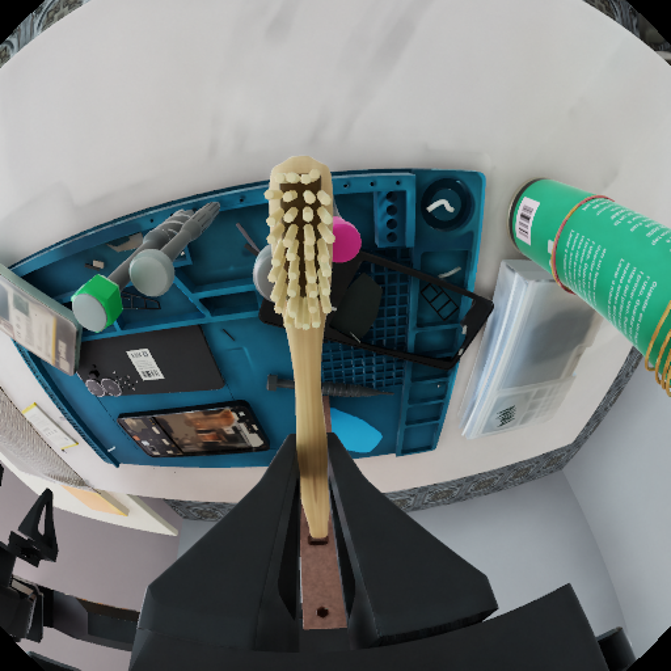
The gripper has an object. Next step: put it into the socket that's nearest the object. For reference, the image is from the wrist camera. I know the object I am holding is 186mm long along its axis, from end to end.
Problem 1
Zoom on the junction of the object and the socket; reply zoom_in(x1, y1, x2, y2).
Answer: zoom_in(250, 470, 390, 610)
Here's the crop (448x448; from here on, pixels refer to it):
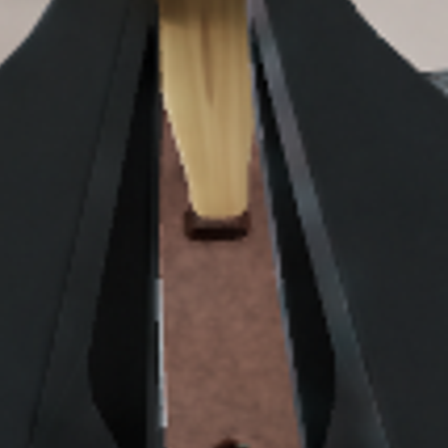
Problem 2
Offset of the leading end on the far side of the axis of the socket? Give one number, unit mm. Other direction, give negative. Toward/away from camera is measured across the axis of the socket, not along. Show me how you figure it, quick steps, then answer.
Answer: Leading end at [220, 211], socket at [216, 223]
Gap along the axis ≈ 9.7 mm
Pushed straight in, it lands at [221, 224]
Its miss has a component of 1.9 px toward the camera
Scale that way ≈ 4.61 px/mm
Offset = 1.9 / 4.61 = 0.4 mm
Answer: -0.4
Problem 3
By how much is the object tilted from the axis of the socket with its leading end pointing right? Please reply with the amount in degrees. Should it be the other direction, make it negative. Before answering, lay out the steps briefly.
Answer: Leading end at [220, 211]
50 mm back along its center line: [212, 117]
If it were straight, that would be at [216, 115]
The difference has a component of 3.9 px left
At about 6.9 px/mm, that's 3.9 / 6.9 = 0.6 mm
Its back end leans asin(0.6 / 50) = 1° that way, so its leading end points right
Answer: 1
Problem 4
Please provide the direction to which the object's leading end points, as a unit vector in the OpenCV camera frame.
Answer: [-0.02, 0.81, 0.59]
